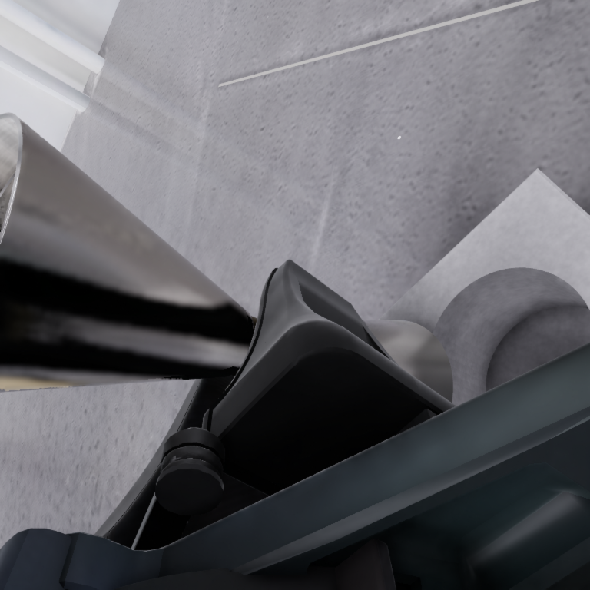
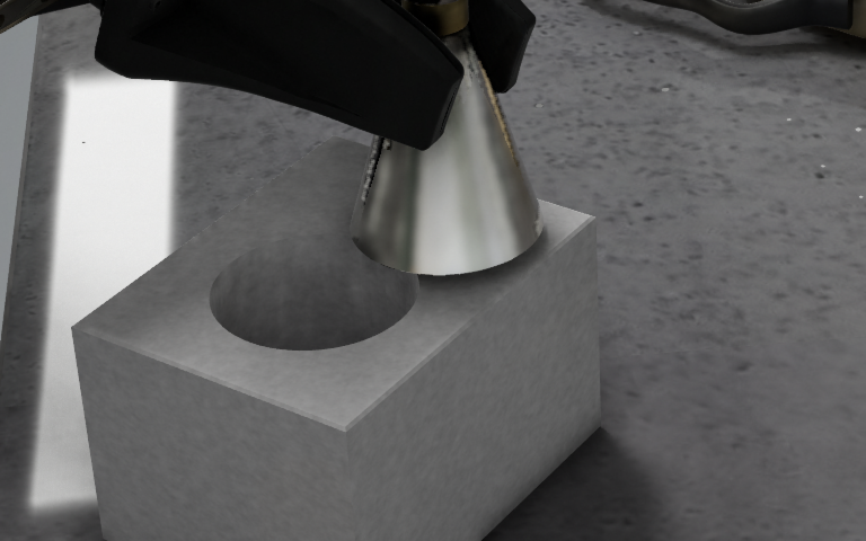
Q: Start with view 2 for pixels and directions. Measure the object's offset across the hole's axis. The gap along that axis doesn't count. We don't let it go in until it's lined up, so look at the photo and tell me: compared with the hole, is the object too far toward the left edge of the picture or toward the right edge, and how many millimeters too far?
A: Toward the right edge, 29.0 mm

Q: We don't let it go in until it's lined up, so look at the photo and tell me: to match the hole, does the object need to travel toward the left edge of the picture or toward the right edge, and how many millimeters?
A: Toward the left edge, 29.0 mm

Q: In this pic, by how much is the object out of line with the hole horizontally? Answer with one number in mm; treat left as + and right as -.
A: -29.0 mm

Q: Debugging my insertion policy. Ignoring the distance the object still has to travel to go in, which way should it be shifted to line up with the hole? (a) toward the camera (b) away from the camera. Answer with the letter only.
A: a

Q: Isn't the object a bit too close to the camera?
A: No

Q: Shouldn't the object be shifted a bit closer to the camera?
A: Yes
